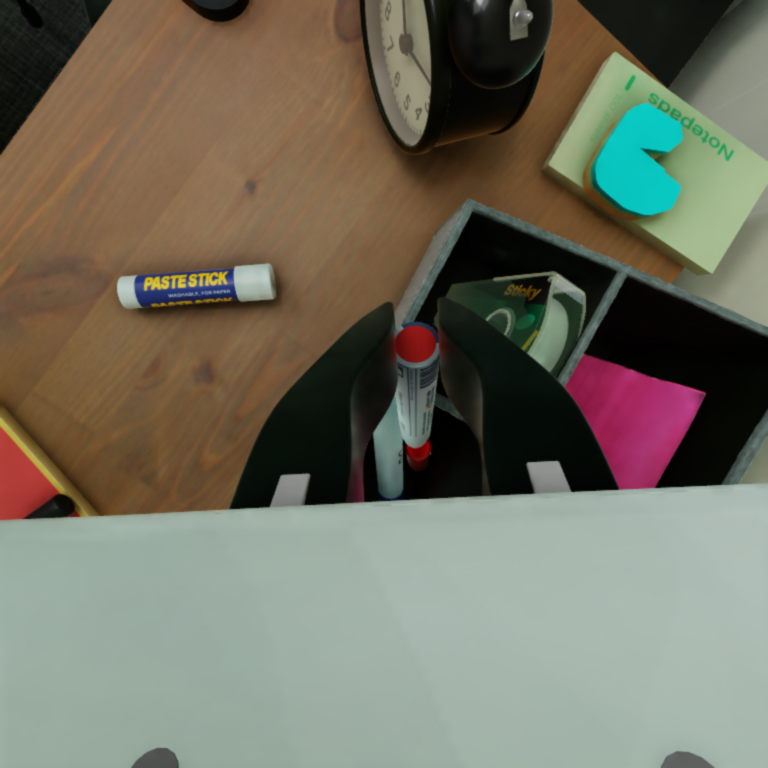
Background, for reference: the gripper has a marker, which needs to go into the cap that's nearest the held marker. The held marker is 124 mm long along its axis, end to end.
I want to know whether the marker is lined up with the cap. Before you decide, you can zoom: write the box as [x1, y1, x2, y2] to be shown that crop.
[370, 400, 470, 500]
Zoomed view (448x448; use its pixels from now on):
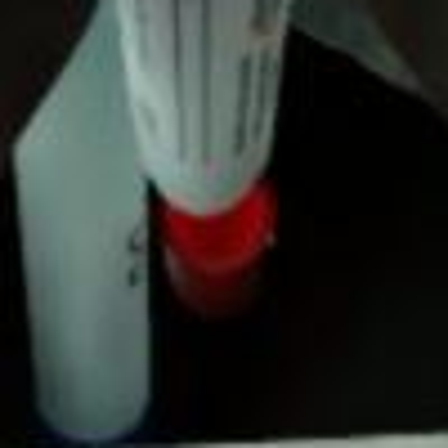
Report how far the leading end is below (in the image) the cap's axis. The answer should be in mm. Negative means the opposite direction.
0
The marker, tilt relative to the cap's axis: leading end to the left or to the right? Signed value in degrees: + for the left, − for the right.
0.4
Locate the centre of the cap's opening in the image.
(215, 211)
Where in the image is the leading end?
(203, 205)
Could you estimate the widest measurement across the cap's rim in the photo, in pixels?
98
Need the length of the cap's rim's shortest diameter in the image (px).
95
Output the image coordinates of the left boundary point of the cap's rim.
(166, 212)
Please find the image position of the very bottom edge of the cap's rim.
(217, 259)
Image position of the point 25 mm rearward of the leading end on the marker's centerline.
(203, 148)
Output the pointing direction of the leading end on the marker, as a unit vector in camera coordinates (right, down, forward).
[0.06, 0.38, 0.92]
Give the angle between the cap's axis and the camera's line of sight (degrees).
14.6
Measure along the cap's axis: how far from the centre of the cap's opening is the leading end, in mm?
Unclear when looking along the axis: probably 0 to 26 mm. A side view would help.
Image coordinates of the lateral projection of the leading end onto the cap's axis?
(215, 208)
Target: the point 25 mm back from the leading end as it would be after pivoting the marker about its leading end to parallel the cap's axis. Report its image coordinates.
(201, 149)
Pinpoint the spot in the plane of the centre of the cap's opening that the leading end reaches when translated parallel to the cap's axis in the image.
(203, 208)
